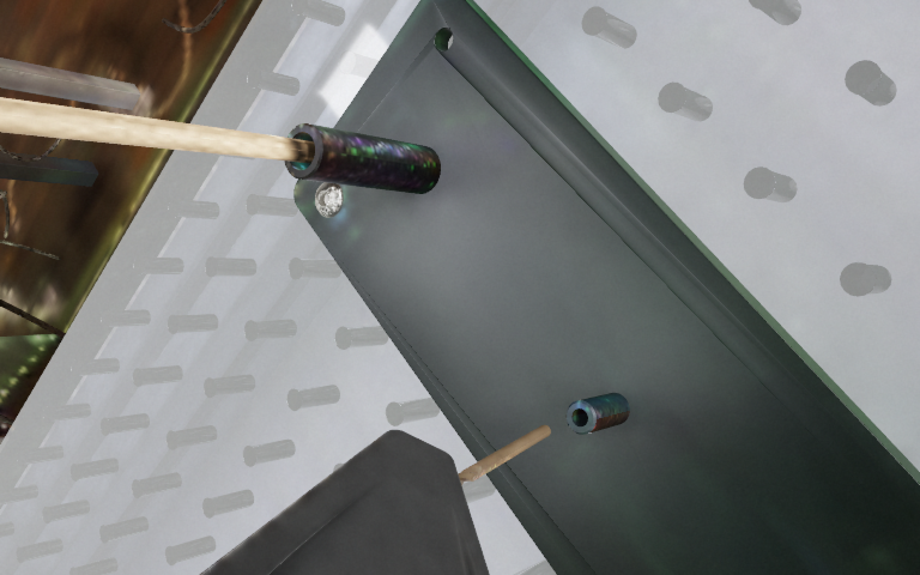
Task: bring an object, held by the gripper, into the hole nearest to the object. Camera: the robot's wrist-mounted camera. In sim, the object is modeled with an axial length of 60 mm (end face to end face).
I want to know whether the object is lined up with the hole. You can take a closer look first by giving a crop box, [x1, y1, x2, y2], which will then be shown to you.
[450, 360, 640, 550]
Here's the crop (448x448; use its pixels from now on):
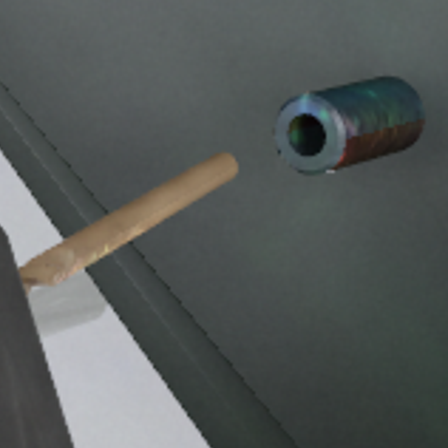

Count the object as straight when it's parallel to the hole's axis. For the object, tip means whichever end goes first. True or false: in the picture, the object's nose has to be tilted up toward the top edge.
False

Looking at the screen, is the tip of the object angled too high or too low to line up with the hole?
Too high

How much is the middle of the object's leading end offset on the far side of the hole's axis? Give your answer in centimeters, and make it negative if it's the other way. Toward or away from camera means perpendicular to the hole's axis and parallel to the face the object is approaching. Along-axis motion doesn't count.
0.5

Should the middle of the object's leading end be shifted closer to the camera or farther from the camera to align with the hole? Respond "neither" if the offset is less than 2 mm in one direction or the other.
Closer

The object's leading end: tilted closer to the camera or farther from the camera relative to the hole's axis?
Farther

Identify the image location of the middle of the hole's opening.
(306, 135)

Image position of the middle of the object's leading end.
(225, 165)

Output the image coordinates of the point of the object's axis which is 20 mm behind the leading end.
(115, 230)

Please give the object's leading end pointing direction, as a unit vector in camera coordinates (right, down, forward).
[0.47, -0.09, 0.88]

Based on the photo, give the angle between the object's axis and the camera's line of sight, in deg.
27

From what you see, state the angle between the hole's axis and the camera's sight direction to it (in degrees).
30

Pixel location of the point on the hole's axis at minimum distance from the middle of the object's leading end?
(276, 143)

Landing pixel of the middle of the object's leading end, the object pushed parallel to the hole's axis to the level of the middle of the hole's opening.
(256, 157)
